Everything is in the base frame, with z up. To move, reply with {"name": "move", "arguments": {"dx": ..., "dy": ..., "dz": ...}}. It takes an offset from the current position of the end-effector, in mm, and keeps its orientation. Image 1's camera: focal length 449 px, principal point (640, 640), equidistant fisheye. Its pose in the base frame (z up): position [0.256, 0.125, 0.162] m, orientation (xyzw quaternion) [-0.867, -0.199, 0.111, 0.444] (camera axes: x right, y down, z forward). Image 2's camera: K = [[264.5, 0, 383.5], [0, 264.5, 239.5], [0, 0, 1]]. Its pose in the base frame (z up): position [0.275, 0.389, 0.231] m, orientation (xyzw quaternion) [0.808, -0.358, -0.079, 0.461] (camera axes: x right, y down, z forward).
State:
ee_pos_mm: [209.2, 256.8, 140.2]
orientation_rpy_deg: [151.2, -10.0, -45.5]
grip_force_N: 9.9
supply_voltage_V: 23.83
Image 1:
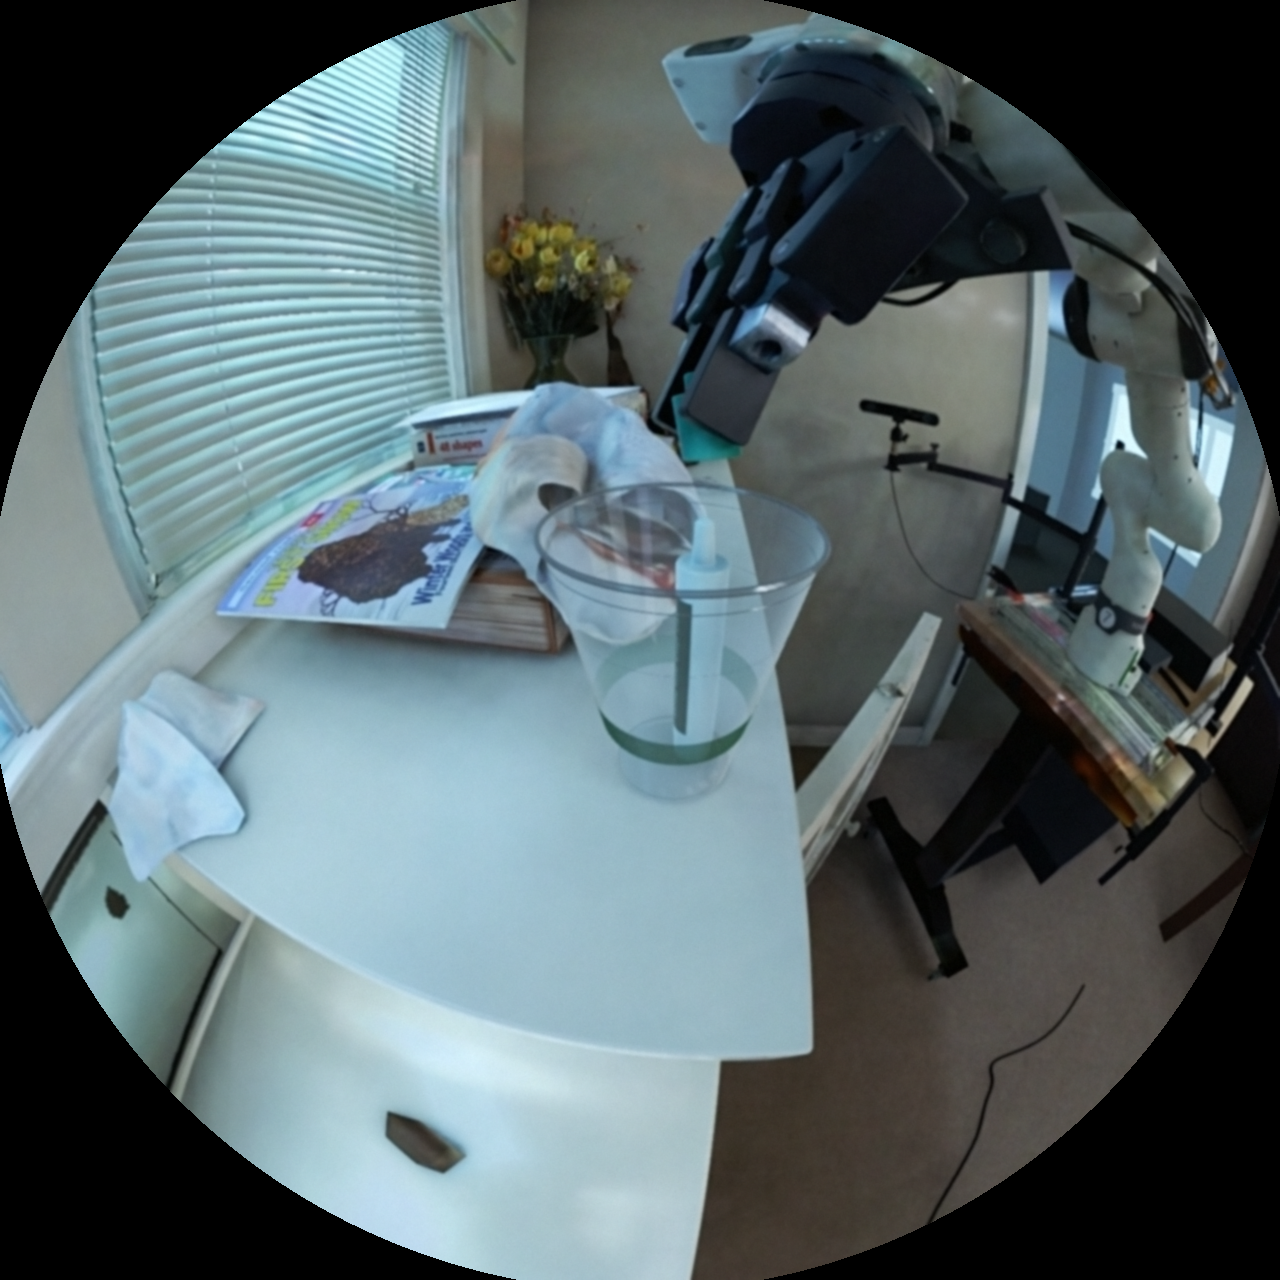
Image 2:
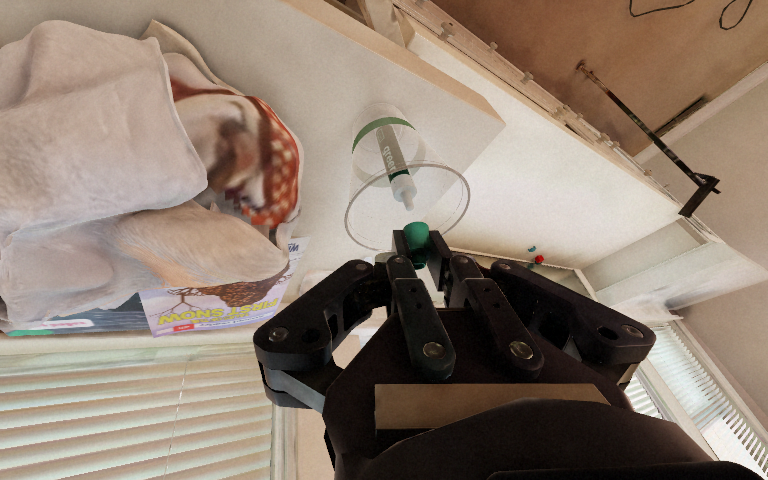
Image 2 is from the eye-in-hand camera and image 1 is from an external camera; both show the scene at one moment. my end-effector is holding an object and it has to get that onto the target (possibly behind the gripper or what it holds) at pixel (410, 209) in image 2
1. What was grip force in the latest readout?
9.9 N

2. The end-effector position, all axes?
[209.2, 256.8, 140.2]
